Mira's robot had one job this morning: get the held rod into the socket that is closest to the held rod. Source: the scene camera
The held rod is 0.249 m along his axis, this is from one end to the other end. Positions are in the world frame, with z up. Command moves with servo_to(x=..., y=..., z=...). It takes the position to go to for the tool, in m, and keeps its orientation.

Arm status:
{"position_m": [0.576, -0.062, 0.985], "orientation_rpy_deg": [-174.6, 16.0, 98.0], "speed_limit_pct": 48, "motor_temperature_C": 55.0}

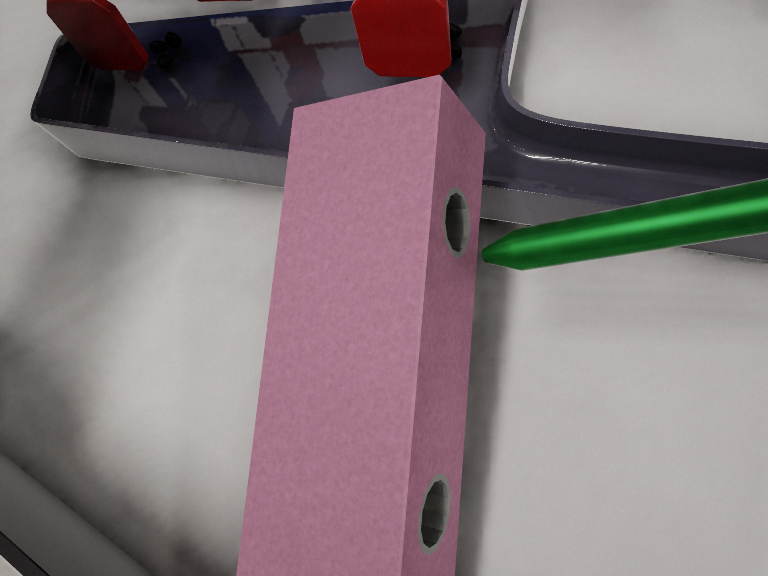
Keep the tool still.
servo_to(x=0.576, y=-0.062, z=0.985)
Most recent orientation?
[-174.6, 16.0, 98.0]
